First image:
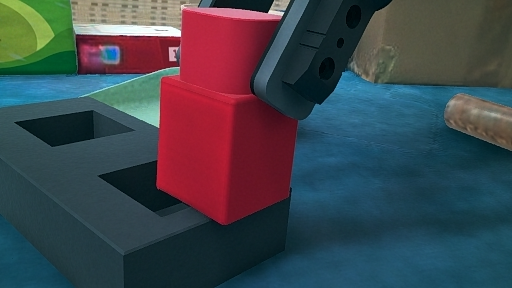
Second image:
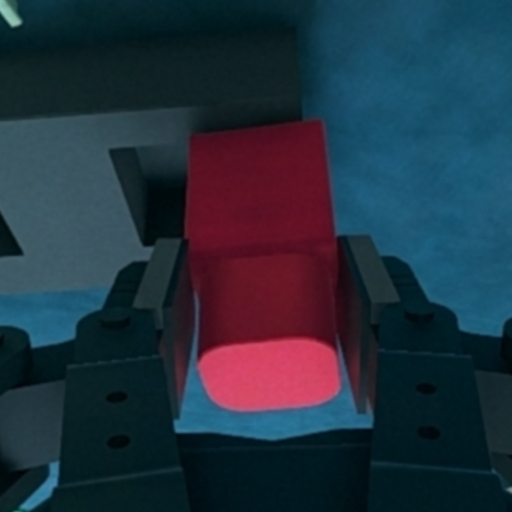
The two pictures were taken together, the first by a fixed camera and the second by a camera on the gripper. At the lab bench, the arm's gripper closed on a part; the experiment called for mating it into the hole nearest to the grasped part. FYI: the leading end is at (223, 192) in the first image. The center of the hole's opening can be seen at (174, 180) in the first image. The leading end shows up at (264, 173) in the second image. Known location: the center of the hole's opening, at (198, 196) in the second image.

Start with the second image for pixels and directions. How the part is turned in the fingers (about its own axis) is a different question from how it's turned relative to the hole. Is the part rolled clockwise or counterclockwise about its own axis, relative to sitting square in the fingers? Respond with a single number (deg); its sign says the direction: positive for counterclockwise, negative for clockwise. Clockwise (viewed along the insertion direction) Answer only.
+7
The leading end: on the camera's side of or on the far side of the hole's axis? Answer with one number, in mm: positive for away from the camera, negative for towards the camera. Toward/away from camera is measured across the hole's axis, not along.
-9.3
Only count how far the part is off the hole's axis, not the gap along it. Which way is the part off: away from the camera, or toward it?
toward
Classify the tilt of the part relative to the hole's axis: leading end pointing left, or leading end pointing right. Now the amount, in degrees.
0 deg
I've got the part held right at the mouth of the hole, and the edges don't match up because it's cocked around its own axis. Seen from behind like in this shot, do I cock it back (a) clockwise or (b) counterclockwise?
a
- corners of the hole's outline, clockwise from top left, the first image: (96, 175), (183, 153), (250, 185), (161, 217)
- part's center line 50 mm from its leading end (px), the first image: (235, 40)
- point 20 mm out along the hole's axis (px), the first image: (175, 125)
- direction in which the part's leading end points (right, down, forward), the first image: [-0.09, 0.94, 0.33]
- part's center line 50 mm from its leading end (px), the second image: (270, 344)
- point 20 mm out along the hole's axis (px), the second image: (194, 257)
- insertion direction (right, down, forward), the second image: [-0.03, -0.80, 0.59]
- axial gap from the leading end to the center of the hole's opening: 0.3 mm
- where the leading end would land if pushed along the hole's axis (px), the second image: (264, 172)
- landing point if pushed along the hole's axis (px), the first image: (223, 193)
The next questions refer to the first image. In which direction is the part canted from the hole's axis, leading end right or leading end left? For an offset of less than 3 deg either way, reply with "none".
none
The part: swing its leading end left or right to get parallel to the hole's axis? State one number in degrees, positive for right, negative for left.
+1
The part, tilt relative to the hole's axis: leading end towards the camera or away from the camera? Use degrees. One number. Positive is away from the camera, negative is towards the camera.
0
